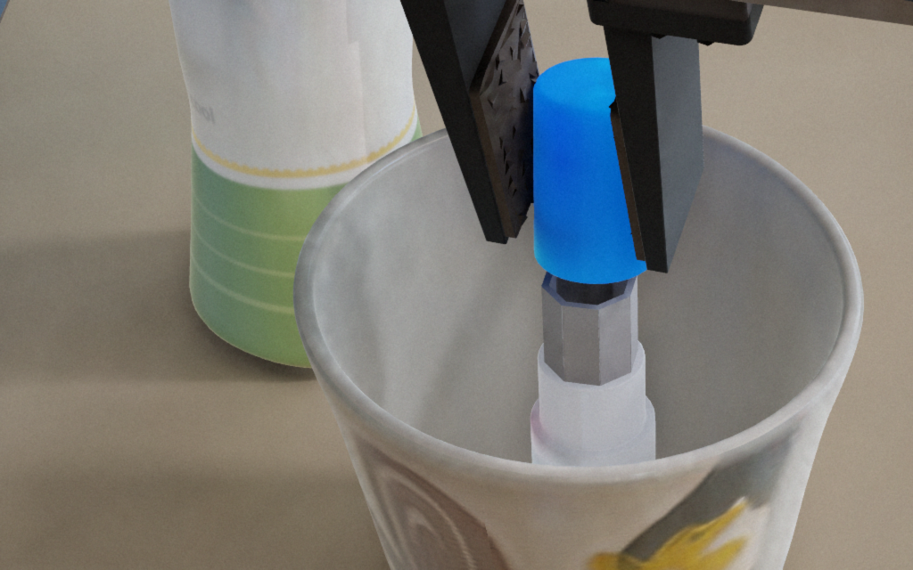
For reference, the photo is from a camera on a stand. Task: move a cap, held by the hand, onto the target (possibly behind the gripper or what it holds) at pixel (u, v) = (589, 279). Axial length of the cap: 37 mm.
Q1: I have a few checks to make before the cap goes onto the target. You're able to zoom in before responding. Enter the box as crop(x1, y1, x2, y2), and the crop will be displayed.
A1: crop(380, 10, 730, 360)
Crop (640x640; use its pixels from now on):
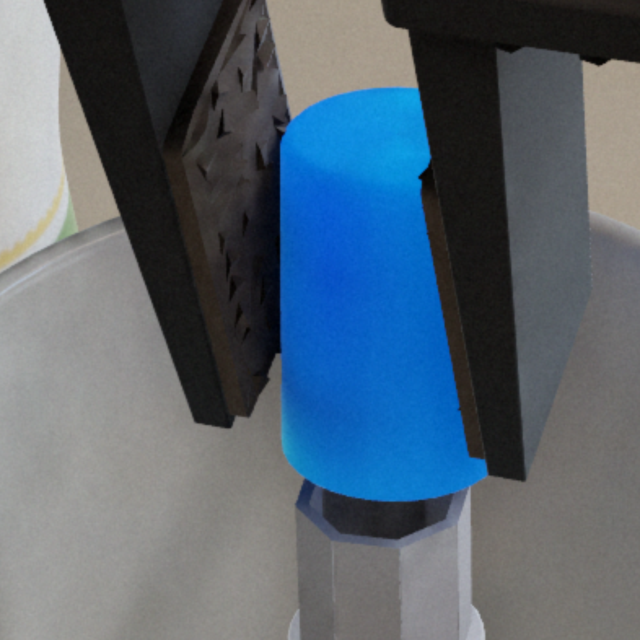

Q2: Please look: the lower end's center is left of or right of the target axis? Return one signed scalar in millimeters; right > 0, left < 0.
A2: 1.3

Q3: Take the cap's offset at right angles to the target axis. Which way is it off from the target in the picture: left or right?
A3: Right

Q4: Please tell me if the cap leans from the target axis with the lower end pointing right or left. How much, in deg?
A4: 2° left

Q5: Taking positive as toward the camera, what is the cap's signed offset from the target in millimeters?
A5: -4.8 mm

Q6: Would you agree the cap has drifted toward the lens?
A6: No

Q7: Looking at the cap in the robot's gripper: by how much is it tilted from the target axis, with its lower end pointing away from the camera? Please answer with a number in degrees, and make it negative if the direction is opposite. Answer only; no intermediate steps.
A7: -6

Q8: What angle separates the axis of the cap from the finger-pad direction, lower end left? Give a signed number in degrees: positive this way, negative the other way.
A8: 0

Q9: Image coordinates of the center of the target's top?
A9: (382, 493)

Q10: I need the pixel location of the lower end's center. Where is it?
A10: (393, 444)

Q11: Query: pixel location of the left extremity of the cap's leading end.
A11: (281, 444)

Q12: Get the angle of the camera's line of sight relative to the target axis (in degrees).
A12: 52

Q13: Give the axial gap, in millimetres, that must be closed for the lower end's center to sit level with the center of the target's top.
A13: 3.0 mm

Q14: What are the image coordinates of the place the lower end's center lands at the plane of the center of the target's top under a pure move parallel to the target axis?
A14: (393, 466)
